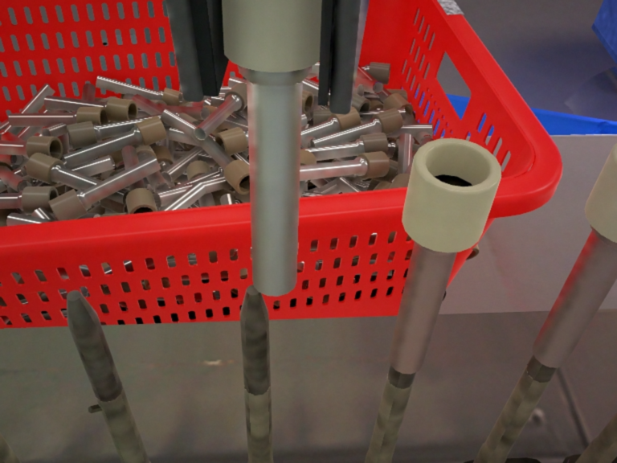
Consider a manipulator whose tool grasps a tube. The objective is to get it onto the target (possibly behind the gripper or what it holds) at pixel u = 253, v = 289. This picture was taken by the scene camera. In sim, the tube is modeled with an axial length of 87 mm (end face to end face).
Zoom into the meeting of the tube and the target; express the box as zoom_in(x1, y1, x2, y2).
zoom_in(190, 180, 360, 350)
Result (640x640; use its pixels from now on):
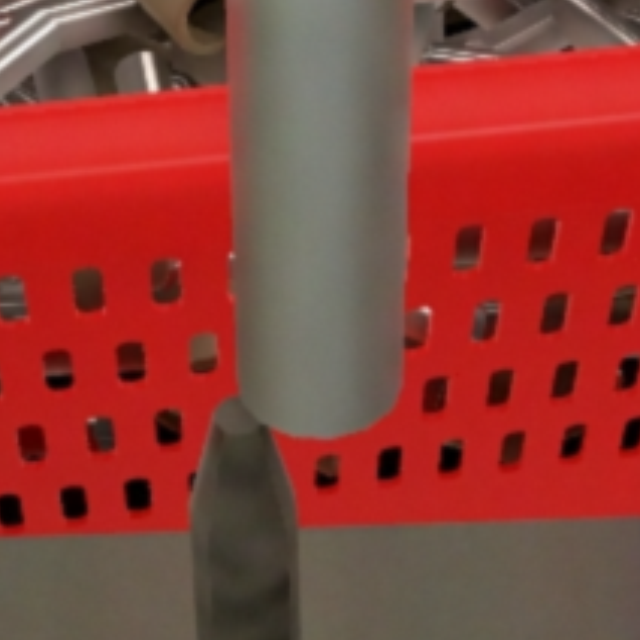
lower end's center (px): [319, 381]
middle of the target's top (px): [239, 414]
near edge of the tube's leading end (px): [322, 439]
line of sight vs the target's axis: 39 degrees
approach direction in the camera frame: [-0.04, 0.69, 0.72]
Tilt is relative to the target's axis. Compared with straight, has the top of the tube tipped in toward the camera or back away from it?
It has tipped 8 degrees back away from the camera.
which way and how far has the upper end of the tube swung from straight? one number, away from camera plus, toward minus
+8°
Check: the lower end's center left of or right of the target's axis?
right
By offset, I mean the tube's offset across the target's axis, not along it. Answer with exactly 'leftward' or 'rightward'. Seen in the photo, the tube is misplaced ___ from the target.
rightward
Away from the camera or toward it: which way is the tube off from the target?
toward
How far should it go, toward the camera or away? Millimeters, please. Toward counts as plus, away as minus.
-4.9 mm
